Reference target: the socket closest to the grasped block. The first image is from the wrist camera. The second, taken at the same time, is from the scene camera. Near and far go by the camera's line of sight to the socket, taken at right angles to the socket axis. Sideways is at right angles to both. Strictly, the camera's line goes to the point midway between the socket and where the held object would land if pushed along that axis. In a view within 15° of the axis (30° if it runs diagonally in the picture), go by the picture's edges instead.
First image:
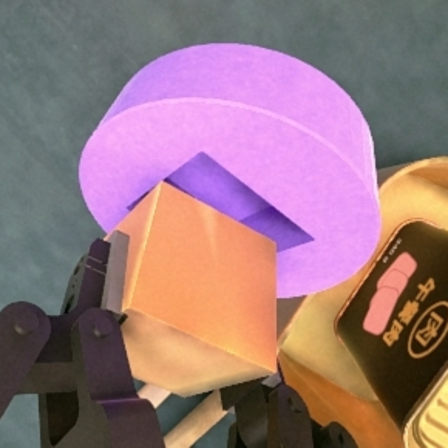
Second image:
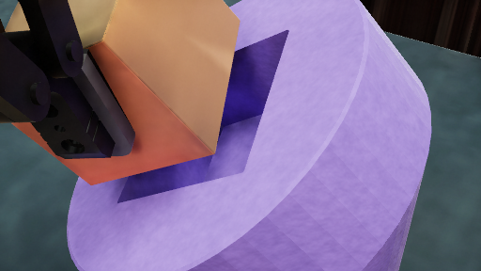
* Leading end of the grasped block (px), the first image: [185, 240]
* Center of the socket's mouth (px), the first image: [213, 222]
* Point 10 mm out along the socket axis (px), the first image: [208, 242]
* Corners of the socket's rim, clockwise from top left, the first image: [125, 207], [202, 149], [315, 239], [221, 273]
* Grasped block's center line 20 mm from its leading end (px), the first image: [178, 284]
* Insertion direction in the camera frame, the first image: [0.29, -0.69, 0.66]
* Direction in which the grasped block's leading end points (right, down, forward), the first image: [0.15, -0.70, 0.70]
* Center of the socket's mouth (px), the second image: [202, 117]
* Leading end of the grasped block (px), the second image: [166, 103]
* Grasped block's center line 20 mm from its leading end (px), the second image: [126, 66]
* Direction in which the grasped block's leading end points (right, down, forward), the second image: [0.56, 0.54, 0.62]
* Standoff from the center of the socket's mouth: 7.1 mm
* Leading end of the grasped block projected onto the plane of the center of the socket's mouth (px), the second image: [181, 117]
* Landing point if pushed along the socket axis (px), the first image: [189, 226]
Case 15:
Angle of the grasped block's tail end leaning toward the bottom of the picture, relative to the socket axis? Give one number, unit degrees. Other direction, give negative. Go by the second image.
0.8
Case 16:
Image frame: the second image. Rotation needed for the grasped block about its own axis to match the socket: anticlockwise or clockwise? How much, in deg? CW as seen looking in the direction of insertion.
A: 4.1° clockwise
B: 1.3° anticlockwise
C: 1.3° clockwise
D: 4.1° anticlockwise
A
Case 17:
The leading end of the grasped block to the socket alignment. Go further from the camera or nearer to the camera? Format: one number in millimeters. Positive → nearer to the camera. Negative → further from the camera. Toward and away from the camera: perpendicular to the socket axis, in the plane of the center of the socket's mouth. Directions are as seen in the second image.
11.3
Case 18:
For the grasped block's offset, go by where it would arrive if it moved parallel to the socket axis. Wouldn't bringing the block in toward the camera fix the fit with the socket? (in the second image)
Yes
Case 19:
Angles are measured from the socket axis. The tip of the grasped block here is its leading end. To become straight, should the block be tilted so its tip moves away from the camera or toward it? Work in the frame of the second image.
It should be tilted so its tip moves toward the camera.
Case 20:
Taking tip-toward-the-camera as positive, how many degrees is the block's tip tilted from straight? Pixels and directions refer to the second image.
-8.2 degrees
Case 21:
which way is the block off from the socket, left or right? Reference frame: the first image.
left
